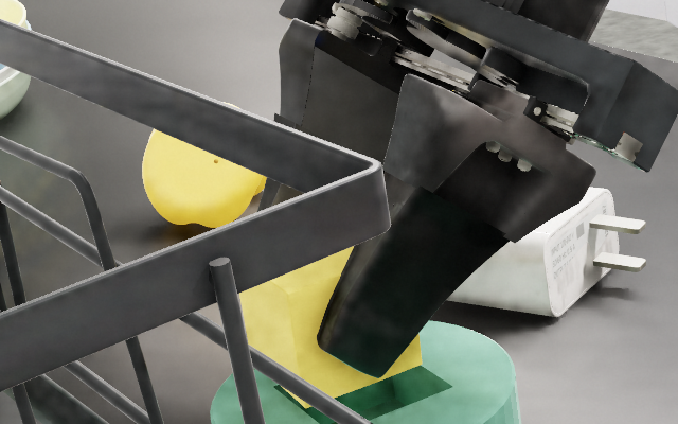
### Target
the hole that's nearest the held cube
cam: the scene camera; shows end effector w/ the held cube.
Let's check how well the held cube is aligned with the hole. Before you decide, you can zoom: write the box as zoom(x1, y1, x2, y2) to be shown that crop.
zoom(130, 4, 550, 424)
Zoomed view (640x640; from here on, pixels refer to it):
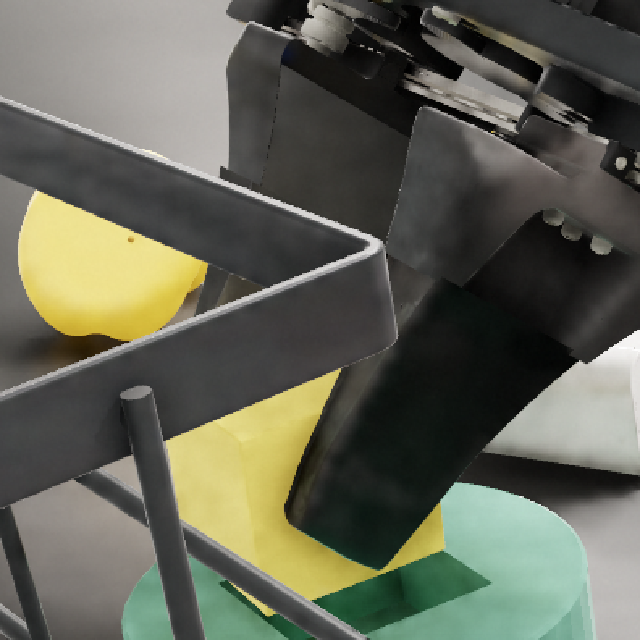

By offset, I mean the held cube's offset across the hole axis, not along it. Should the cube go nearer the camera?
Yes

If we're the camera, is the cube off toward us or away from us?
away from us

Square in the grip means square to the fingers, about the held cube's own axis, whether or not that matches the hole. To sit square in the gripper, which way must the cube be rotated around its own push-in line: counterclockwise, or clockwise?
It must be rotated counterclockwise, by 4 degrees.

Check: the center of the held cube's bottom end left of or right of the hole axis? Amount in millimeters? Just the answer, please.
6 mm left

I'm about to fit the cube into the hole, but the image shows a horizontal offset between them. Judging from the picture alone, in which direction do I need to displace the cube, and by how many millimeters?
Right, 6 mm.

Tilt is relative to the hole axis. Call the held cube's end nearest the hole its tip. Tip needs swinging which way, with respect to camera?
Toward the camera.

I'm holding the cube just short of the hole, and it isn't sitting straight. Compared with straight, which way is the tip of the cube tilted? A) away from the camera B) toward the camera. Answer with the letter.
A

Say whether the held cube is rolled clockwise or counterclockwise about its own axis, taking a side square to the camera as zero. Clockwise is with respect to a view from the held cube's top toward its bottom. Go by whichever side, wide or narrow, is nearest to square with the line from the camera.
Counterclockwise

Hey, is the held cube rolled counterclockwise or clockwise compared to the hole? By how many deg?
1° clockwise

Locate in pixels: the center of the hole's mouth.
(352, 583)

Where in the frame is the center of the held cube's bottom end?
(312, 544)

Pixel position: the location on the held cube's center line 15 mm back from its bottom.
(300, 469)

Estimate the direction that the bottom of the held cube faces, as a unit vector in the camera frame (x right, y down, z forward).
[0.13, 0.90, 0.42]

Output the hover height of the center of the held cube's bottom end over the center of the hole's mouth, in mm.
8

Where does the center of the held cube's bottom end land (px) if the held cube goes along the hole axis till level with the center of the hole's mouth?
(319, 583)
